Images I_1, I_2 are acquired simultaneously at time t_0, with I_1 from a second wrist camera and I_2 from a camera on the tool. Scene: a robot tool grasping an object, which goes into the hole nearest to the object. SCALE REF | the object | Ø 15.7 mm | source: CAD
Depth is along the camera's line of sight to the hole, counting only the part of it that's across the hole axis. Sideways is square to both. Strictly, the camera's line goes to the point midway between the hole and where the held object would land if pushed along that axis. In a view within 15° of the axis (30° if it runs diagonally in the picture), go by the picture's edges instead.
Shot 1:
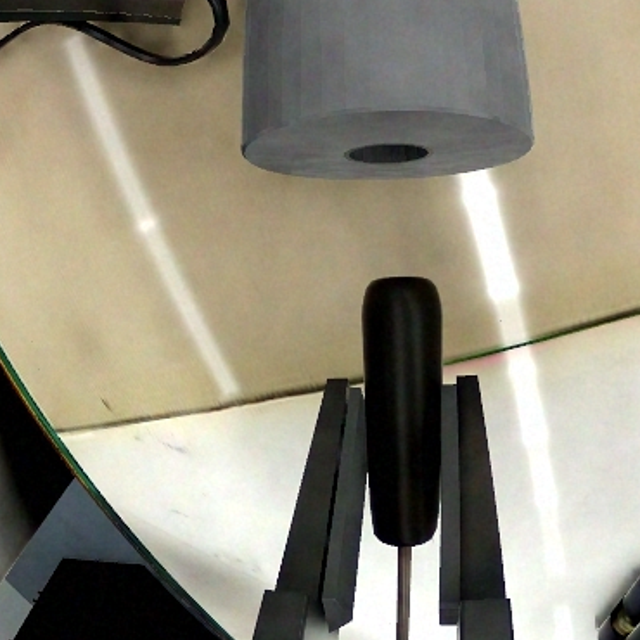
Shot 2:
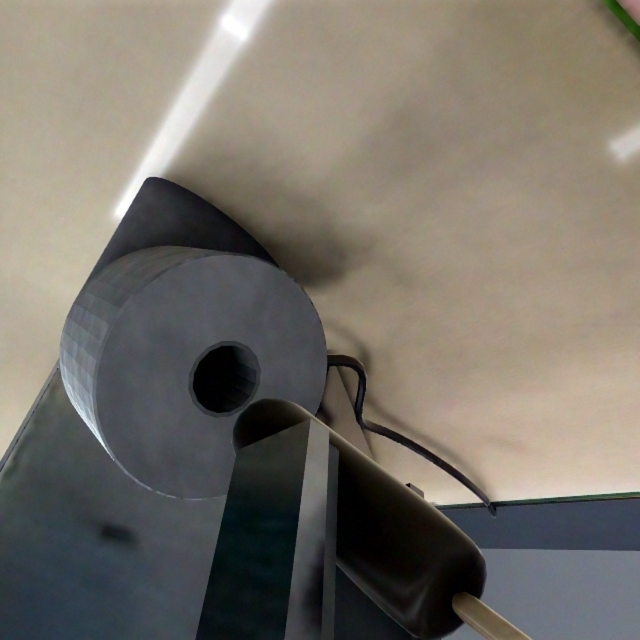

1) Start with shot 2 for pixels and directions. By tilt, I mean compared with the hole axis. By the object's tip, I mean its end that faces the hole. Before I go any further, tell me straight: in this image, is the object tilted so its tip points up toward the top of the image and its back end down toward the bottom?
Yes
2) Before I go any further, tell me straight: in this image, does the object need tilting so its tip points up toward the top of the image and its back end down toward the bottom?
No
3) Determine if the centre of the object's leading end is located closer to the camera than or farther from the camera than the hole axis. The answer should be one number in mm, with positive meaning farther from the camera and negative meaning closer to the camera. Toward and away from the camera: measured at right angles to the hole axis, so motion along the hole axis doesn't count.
-2.1
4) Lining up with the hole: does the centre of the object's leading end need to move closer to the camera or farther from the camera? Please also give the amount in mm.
2.1 mm farther
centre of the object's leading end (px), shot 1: [400, 278]
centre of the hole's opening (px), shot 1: [388, 154]
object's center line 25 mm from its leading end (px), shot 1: [403, 406]
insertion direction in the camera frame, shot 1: [-0.03, -1.00, -0.04]
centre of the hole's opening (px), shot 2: [225, 379]
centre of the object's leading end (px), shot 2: [260, 427]
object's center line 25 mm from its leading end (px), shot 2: [327, 486]
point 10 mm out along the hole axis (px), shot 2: [245, 389]
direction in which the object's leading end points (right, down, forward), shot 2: [-0.52, -0.22, 0.83]
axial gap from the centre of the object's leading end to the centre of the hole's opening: 25.7 mm
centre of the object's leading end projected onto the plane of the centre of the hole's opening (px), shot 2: [207, 393]
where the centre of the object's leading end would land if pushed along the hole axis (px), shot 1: [395, 148]
